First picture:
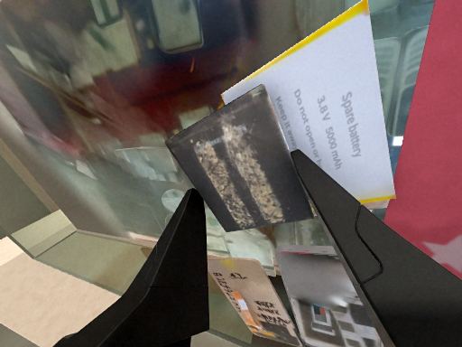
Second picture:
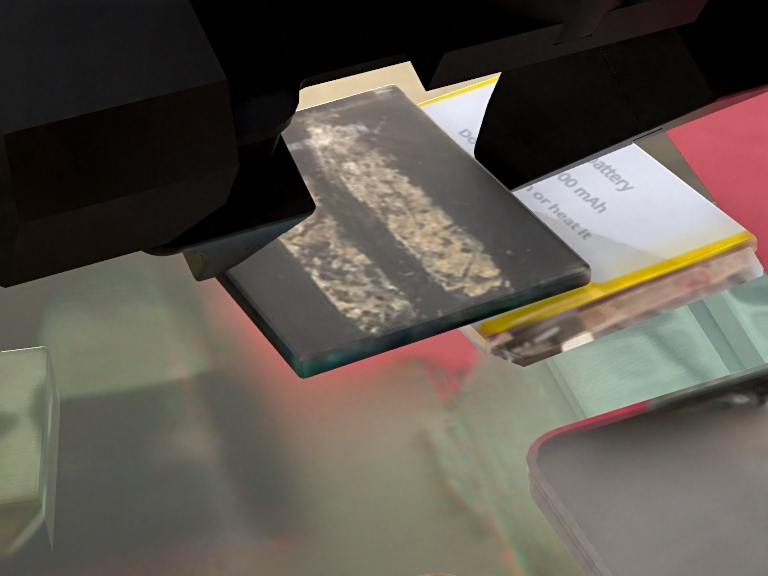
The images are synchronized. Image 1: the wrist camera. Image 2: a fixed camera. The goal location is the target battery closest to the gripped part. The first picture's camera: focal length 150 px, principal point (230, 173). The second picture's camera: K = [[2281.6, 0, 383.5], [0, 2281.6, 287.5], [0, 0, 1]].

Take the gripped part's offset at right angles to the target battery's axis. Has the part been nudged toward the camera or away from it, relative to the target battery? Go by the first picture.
Away from it
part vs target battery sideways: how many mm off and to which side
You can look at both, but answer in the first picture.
28.6 mm, left
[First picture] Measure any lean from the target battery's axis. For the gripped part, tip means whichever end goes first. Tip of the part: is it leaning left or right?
Left.
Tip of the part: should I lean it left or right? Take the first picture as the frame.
Right.
